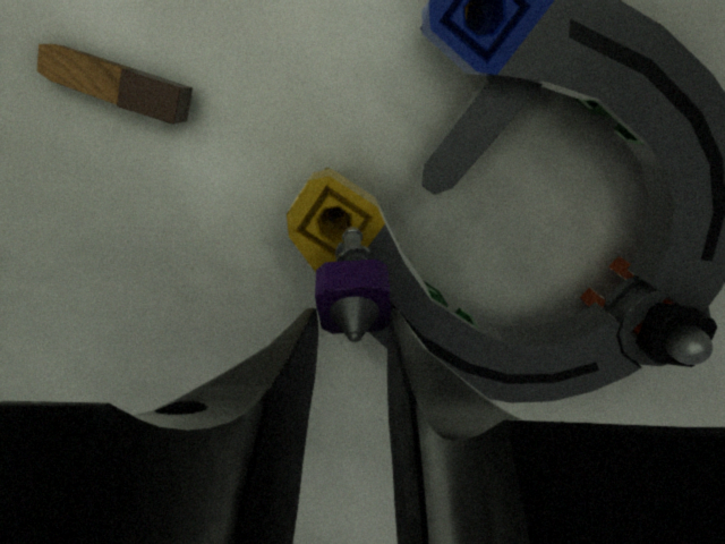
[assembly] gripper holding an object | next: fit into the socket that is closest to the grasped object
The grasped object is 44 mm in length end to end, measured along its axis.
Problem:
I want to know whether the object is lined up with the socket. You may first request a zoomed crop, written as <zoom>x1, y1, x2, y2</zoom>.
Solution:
<zoom>290, 190, 410, 310</zoom>
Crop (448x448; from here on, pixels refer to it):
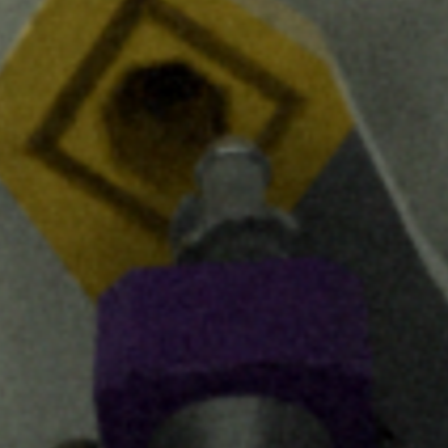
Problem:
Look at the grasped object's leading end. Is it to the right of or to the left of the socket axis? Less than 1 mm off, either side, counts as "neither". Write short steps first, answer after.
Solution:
Leading end at [232, 154], socket at [167, 126]
Gap along the axis ≈ 11.5 mm
Pushed straight in, it lands at [232, 120]
Its miss has a component of 64.7 px to the right
Scale that way ≈ 10.34 px/mm
Offset = 64.7 / 10.34 = 6.3 mm
Answer: right
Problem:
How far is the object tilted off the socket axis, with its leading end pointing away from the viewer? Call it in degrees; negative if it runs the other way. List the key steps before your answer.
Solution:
Leading end at [232, 154]
30 mm back along its center line: [238, 412]
If it were straight, that would be at [233, 268]
The difference has a component of 158.8 px away from the viewer
At about 11.98 px/mm, that's 158.8 / 11.98 = 13.3 mm
Its tail end leans asin(13.3 / 30) = 26° that way, so its leading end points toward the viewer
Answer: -26
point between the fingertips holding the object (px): [245, 424]
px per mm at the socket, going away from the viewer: 10.0
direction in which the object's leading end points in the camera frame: [-0.03, -0.74, 0.67]
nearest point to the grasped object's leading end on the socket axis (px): [163, 160]
